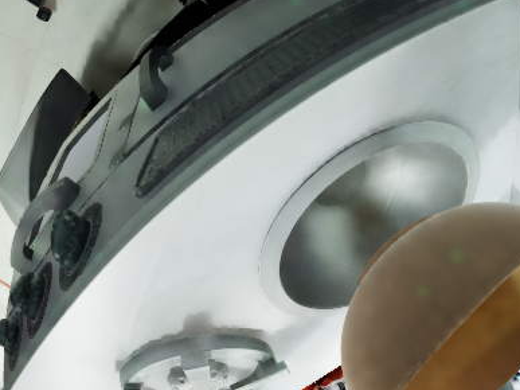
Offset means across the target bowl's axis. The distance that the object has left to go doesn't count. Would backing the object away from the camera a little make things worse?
No
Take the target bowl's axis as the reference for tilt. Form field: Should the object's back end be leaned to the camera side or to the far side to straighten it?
The back end should be leaned 14° to the far side.
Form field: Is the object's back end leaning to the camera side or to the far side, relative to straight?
The back end leans 14° to the camera side.
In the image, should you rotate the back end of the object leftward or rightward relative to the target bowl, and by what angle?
Leftward, 5°
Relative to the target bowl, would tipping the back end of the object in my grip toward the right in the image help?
No
